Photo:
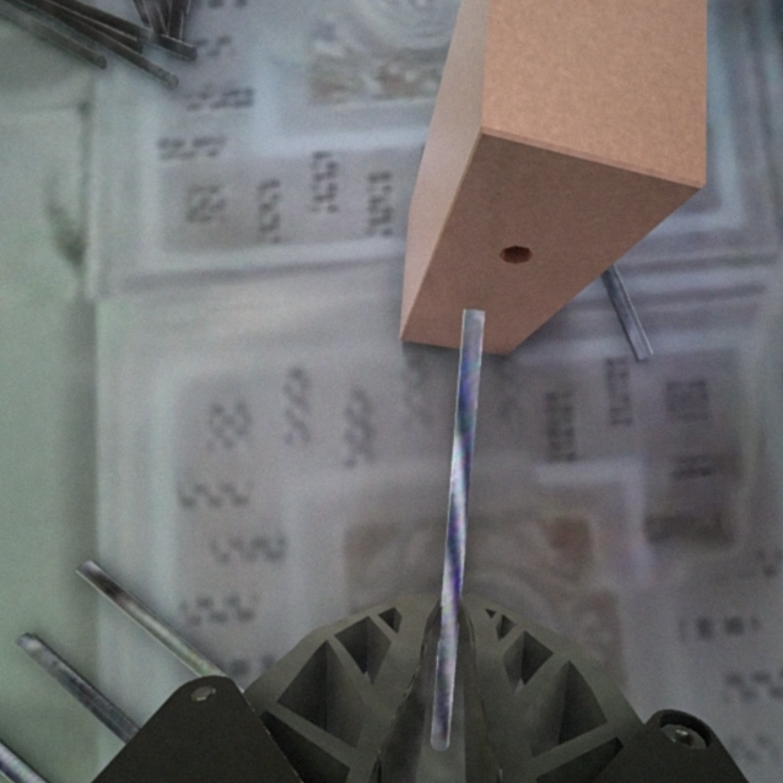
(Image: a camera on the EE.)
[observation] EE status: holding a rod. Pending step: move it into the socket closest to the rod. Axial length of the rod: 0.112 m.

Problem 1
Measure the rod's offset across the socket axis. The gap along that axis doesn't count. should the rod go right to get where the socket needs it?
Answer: yes

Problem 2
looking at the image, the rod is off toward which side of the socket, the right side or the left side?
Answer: the left side

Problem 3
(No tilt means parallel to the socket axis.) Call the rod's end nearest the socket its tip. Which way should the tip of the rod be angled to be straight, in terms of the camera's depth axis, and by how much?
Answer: Away from the camera, 17°

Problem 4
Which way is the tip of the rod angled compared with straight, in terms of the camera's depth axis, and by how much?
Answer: Toward the camera, 17°

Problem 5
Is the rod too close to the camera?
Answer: No.

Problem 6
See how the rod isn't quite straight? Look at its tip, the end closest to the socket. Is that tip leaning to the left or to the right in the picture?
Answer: Right

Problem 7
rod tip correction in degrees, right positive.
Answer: -2

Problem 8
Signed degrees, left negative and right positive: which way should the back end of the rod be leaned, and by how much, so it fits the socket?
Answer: +2°
